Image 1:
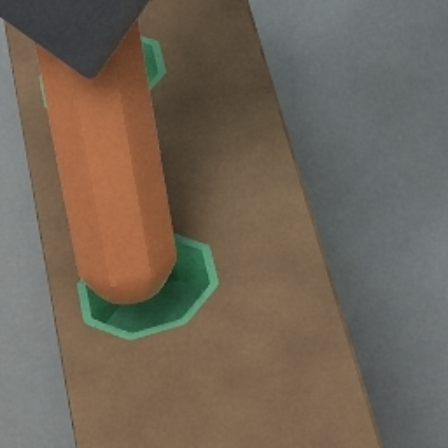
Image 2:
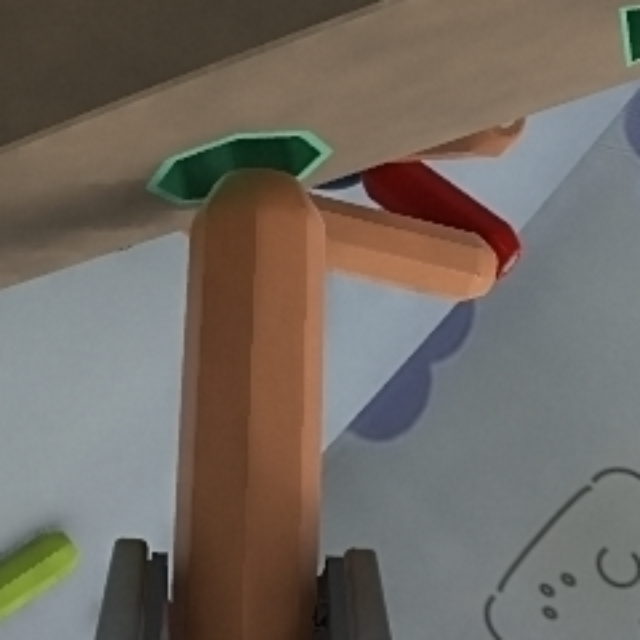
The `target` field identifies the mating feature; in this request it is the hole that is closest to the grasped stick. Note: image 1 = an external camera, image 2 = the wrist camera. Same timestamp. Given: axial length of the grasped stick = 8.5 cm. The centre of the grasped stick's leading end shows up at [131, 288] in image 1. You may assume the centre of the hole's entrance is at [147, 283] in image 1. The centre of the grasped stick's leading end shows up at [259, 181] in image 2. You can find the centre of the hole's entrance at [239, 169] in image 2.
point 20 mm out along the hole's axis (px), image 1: [118, 203]
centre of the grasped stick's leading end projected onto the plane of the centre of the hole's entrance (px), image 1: [133, 294]
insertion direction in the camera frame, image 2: [-0.21, -0.93, 0.30]
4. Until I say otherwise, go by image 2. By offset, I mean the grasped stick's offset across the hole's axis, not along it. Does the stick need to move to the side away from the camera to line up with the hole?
No
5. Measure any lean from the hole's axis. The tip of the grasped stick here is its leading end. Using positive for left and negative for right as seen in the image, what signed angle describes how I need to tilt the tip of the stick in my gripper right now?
13.8°
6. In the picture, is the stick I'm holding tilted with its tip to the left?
No
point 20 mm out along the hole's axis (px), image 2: [270, 310]
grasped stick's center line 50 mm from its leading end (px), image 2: [246, 551]
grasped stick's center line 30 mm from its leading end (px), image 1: [105, 137]
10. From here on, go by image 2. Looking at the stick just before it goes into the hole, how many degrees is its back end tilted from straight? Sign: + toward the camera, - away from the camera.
+3.0°
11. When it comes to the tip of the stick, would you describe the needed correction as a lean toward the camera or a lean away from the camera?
Toward
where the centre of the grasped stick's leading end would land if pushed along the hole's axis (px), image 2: [257, 170]
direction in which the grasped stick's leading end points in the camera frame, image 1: [0.11, 0.86, 0.50]
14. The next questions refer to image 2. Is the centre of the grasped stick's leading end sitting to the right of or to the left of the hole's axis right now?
right
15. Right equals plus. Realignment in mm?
-2.4 mm
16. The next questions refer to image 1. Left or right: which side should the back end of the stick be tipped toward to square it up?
Left
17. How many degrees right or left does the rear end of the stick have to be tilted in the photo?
8.3° left.
